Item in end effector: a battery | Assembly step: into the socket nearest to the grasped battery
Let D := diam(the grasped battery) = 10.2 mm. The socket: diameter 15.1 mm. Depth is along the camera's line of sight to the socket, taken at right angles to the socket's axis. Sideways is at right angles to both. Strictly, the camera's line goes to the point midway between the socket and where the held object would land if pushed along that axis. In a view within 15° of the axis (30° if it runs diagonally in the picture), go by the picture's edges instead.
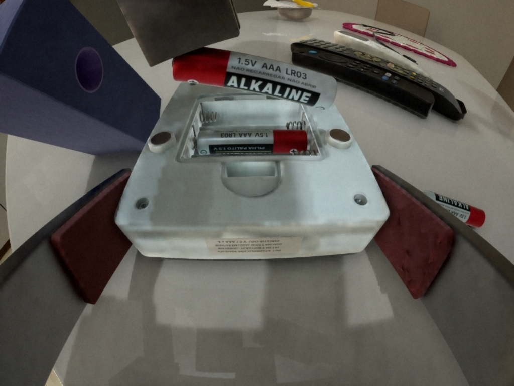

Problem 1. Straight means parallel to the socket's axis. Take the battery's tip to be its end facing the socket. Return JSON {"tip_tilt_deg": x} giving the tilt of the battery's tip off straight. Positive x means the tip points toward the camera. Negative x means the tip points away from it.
{"tip_tilt_deg": 3}

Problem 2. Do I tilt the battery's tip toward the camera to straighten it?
No.

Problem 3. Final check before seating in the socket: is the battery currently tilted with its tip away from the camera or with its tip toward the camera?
It is tilted with its tip 3° toward the camera.

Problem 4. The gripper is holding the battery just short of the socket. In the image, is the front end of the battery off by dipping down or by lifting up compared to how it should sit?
up

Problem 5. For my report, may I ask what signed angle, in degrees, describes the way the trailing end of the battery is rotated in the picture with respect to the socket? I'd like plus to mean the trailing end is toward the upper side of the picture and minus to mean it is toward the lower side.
-13°

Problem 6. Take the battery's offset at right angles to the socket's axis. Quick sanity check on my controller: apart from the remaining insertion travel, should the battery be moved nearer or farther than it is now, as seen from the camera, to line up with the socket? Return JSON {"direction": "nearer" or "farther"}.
{"direction": "farther"}

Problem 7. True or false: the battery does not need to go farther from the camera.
False

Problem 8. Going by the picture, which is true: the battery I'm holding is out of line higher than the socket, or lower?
lower

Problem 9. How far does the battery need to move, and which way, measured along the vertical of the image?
3.5 mm toward the top
